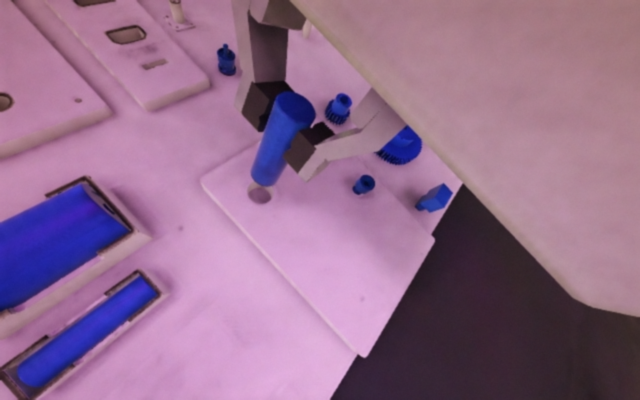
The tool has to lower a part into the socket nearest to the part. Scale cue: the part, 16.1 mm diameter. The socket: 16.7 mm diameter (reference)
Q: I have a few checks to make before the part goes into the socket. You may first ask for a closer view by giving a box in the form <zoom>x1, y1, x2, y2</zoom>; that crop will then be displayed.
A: <zoom>220, 100, 370, 250</zoom>
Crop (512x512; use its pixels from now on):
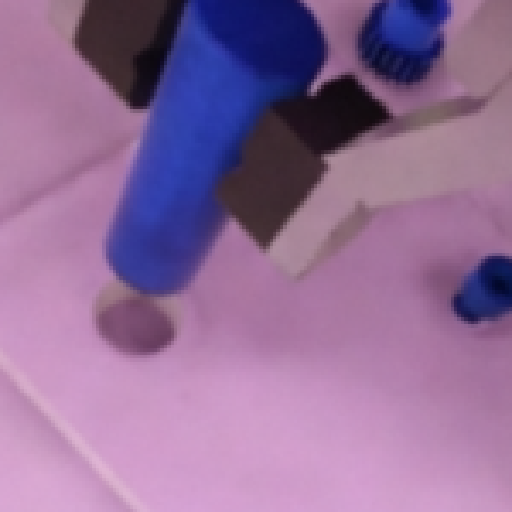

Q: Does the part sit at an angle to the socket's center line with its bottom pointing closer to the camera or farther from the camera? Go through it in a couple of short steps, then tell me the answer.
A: Bottom at (153, 253)
30 mm back along its center line: (209, 134)
If it were straight, that would be at (175, 151)
The difference has a component of 27.3 px farther from the camera
At about 6.56 px/mm, that's 27.3 / 6.56 = 4.2 mm
Its upper end leans asin(4.2 / 30) = 8° that way, so its bottom points closer to the camera
Answer: closer

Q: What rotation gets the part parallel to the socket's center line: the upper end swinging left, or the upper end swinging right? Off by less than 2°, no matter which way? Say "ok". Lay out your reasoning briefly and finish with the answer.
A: Bottom at (153, 253)
30 mm back along its center line: (209, 134)
If it were straight, that would be at (175, 151)
The difference has a component of 30.4 px right
At about 8.08 px/mm, that's 30.4 / 8.08 = 3.8 mm
Its upper end leans asin(3.8 / 30) = 7° that way, so its bottom points left
Answer: left

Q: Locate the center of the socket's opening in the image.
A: (139, 313)

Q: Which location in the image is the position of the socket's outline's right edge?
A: (183, 322)

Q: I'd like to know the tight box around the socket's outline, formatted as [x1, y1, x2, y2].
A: [94, 273, 183, 354]

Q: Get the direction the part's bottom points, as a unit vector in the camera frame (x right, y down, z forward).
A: [-0.45, 0.42, 0.79]

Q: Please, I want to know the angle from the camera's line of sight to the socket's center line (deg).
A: 21

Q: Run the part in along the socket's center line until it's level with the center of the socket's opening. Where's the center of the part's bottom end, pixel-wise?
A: (140, 311)

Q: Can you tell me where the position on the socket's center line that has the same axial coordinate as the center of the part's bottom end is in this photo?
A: (151, 255)

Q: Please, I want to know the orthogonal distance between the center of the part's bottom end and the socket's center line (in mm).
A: 0.4
